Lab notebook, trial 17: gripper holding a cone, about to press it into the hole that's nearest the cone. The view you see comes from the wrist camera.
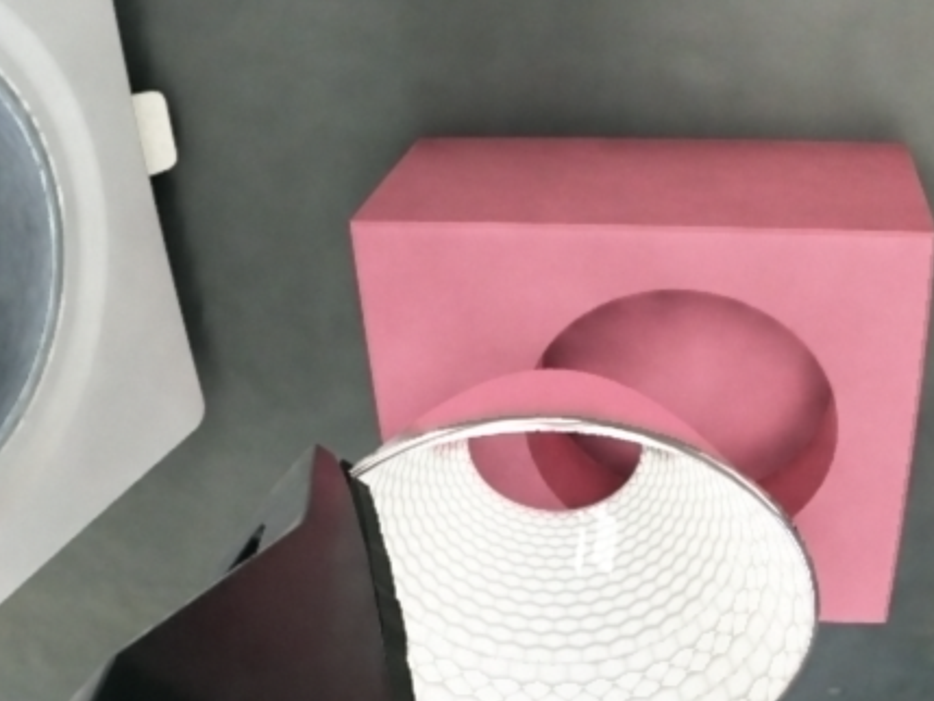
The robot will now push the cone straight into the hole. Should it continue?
Not yet. Tilt the cone's tail end 9 degrees left and 3 degrees closer to the camera, pivoting on its leading end. Shift the cone 20 mm right. Then guide it straight in.
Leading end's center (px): (554, 446)
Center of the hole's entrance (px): (679, 431)
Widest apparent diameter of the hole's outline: 314 px
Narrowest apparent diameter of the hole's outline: 262 px
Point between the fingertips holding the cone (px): (540, 628)
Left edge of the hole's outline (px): (525, 397)
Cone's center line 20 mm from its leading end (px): (551, 530)
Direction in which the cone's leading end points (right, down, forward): [0.04, -0.51, 0.86]
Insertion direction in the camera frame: [0.19, -0.44, 0.88]
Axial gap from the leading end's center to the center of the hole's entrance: 12 mm
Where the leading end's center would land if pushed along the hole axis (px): (567, 405)
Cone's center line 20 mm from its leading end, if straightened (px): (531, 522)
